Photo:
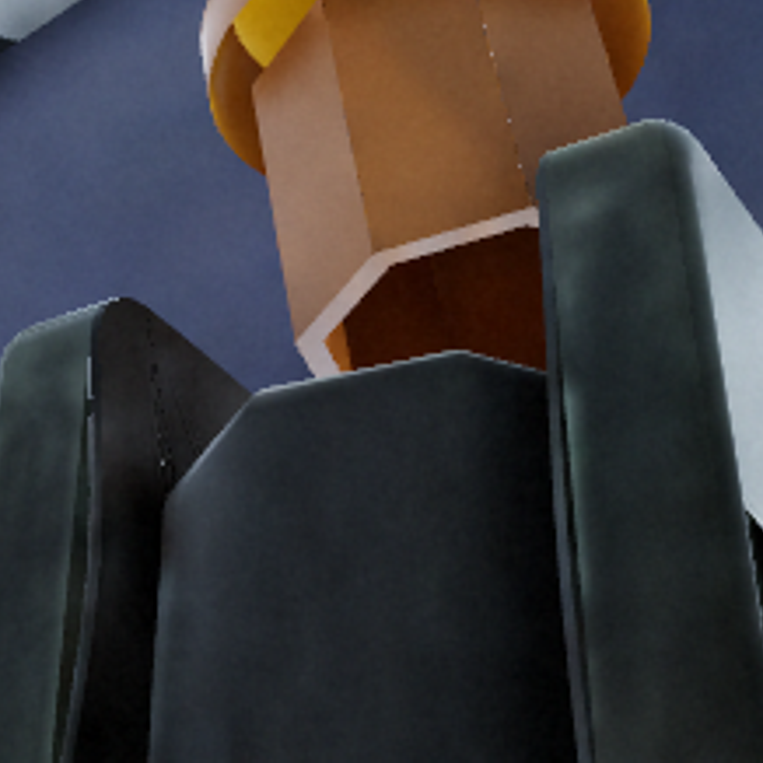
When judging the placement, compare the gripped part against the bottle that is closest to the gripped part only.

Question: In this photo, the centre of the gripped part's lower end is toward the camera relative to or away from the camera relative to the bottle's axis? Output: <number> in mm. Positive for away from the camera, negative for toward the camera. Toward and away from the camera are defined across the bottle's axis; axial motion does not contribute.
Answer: -4

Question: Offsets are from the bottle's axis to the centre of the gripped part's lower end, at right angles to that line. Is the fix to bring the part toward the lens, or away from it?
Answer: Away from the lens, 4 mm.

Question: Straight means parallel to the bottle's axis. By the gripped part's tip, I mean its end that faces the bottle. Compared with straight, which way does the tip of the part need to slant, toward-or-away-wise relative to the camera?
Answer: Toward the camera

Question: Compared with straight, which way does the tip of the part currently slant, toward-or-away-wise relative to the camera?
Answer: Away from the camera

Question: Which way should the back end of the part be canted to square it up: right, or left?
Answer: It should be canted right.

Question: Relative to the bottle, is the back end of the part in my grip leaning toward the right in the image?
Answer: No

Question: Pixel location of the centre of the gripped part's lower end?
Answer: [434, 481]

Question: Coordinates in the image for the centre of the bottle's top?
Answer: [495, 328]

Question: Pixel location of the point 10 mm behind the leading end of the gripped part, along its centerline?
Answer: [442, 667]

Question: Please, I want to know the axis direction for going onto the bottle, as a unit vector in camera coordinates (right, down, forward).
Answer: [-0.19, -0.77, 0.62]

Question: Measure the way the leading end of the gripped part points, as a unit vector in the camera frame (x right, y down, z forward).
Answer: [-0.04, -0.77, 0.64]

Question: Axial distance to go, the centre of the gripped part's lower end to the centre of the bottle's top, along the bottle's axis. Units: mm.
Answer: 10 mm

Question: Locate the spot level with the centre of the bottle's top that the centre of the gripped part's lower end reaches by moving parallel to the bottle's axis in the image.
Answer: [399, 313]

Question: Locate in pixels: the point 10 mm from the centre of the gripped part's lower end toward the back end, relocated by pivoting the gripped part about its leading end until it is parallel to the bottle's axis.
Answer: [473, 665]
